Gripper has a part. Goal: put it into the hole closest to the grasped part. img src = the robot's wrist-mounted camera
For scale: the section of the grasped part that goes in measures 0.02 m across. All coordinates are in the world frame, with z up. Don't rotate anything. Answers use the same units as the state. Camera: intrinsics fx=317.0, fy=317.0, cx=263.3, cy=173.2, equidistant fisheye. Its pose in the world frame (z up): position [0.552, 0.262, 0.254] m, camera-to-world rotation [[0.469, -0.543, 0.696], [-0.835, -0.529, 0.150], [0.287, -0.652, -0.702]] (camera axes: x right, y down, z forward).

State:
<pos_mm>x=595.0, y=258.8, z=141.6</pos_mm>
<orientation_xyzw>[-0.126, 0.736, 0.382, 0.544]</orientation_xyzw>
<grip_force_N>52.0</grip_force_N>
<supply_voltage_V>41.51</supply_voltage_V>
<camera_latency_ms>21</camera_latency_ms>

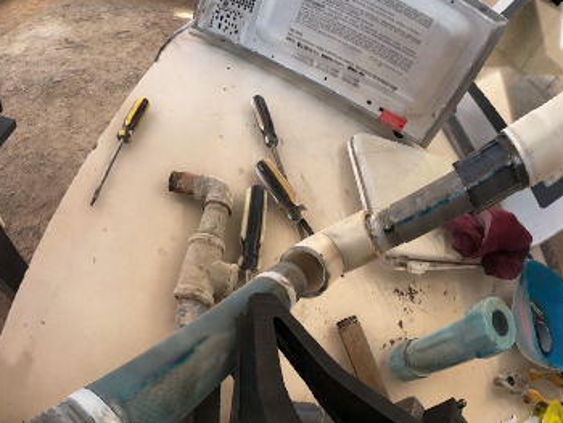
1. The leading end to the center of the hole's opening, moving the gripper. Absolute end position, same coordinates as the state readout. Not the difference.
x=601.4, y=254.8, z=145.4
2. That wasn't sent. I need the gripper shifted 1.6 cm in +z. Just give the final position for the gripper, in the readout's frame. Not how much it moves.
x=595.0, y=258.8, z=157.6
